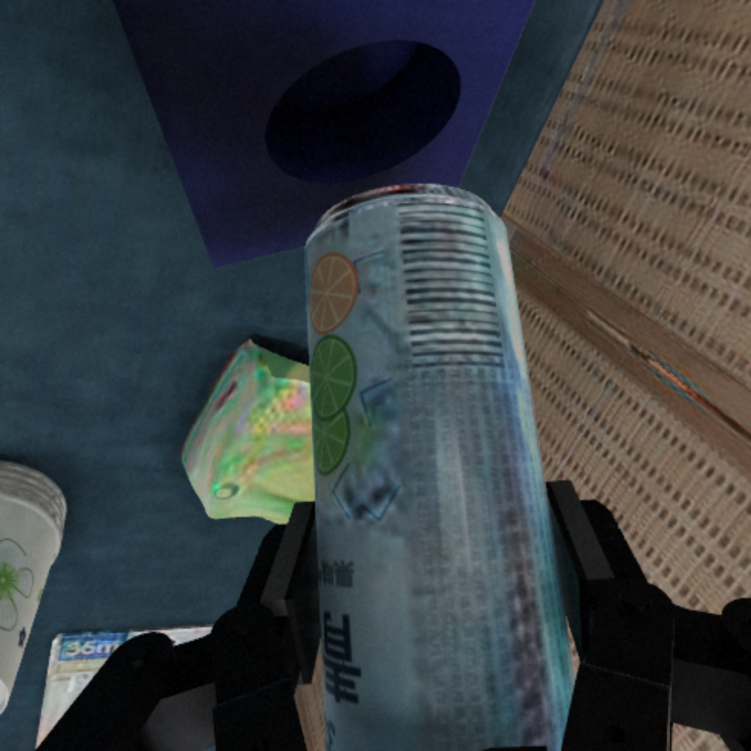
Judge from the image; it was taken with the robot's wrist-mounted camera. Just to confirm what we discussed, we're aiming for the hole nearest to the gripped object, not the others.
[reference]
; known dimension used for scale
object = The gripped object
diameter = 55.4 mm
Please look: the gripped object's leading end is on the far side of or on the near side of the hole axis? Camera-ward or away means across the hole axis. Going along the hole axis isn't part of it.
far side

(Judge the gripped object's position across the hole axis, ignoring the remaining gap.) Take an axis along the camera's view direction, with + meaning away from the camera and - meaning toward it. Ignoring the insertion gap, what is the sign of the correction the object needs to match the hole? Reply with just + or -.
-

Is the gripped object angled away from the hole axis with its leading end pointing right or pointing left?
right

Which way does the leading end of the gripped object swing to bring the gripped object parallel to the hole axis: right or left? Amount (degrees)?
left, 14 degrees

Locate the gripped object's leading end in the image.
(403,229)

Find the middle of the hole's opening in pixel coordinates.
(364,122)

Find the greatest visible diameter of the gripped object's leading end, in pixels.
181 px

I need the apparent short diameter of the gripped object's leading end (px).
82 px

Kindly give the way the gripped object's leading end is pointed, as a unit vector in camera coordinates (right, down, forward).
[-0.07, -0.95, 0.29]

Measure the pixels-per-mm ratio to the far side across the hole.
2.1

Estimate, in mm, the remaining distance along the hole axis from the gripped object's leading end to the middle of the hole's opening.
34.0 mm

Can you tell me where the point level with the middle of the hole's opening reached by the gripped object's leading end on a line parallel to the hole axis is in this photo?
(365,130)
